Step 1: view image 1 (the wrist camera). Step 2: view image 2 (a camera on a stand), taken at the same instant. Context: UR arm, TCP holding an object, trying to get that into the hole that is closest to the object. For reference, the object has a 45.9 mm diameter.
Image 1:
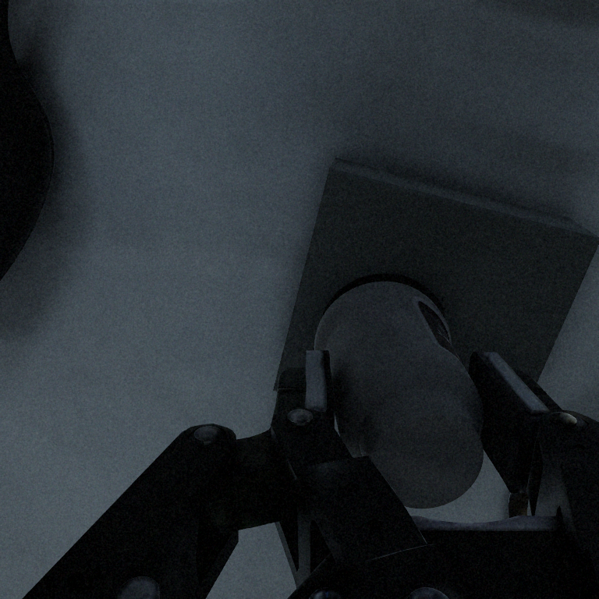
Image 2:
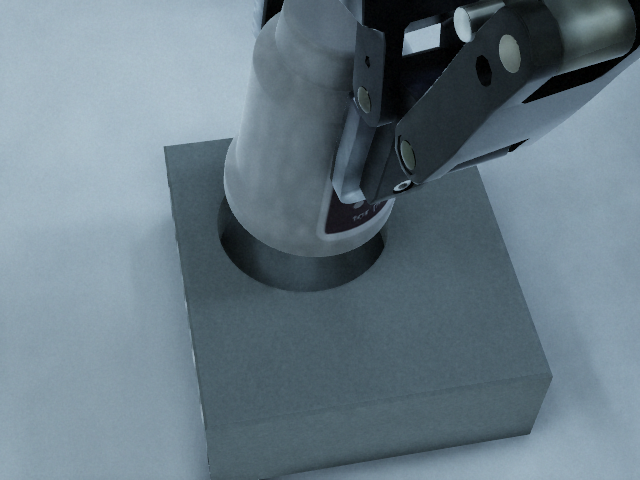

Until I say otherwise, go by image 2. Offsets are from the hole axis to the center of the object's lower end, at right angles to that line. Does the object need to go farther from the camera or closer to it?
Closer to the camera, by 2.1 mm.
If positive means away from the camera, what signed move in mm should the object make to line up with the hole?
-2.1 mm
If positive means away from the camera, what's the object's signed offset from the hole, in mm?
+2.1 mm
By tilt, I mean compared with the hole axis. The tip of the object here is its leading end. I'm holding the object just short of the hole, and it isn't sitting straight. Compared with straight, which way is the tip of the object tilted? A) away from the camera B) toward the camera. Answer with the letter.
A
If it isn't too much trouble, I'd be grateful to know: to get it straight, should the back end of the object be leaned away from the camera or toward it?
Away
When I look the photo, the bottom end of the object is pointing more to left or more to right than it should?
left
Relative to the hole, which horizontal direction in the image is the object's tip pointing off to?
Left
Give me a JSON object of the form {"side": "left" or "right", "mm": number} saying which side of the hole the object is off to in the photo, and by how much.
{"side": "right", "mm": 1.3}
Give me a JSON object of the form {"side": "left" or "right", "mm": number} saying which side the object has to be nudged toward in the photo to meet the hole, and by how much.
{"side": "left", "mm": 1.3}
